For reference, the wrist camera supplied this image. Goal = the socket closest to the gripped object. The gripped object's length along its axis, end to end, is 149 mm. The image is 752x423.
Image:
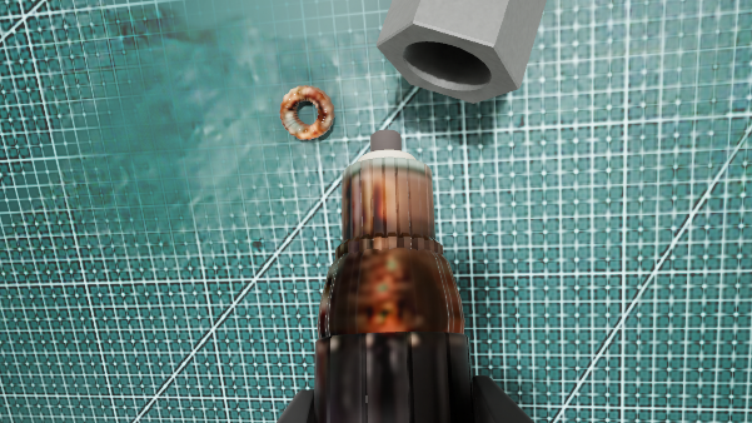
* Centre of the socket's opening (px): (446, 67)
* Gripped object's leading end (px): (385, 135)
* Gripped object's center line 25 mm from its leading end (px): (389, 246)
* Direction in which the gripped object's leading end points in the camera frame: [-0.03, -0.95, 0.31]
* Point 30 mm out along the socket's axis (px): (405, 191)
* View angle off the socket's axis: 64°
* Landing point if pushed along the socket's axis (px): (412, 58)

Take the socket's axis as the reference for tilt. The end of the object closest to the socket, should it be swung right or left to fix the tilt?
It should be swung right.

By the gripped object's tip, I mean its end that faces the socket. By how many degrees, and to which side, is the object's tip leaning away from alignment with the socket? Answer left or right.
19 degrees, left

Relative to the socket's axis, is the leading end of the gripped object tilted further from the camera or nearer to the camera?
Further

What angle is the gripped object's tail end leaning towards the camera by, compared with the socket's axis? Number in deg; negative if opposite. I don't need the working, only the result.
8

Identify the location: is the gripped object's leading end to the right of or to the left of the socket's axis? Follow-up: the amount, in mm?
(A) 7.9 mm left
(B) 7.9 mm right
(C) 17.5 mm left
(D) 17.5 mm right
A

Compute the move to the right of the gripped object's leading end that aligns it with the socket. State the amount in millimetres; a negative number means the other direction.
7.9
